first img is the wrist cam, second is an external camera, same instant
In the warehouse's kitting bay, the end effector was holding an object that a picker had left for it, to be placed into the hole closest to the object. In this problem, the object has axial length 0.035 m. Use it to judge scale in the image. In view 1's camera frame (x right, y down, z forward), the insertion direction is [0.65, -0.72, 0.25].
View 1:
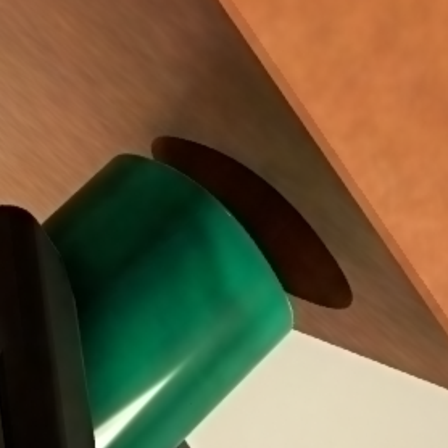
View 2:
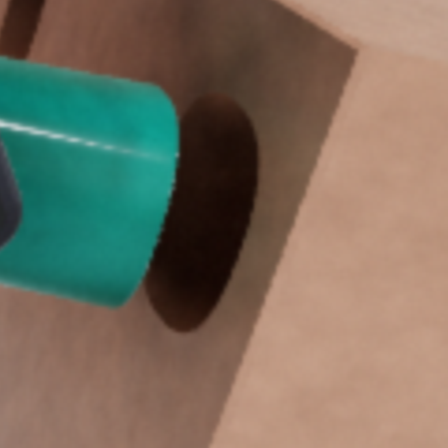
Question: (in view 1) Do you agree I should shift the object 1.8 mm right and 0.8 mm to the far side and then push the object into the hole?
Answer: Not yet. Swing the object's back end 4° right, pivoting on its leading end. Then make that move, and slide it straight in.
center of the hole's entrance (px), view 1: (249, 223)
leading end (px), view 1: (203, 242)
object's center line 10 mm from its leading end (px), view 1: (114, 328)
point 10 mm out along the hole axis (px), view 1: (169, 315)
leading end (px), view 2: (135, 196)
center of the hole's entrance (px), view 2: (195, 211)
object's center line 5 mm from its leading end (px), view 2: (70, 183)
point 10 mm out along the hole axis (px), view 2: (65, 185)
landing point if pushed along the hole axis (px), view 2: (186, 206)
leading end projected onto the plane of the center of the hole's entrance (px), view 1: (235, 206)
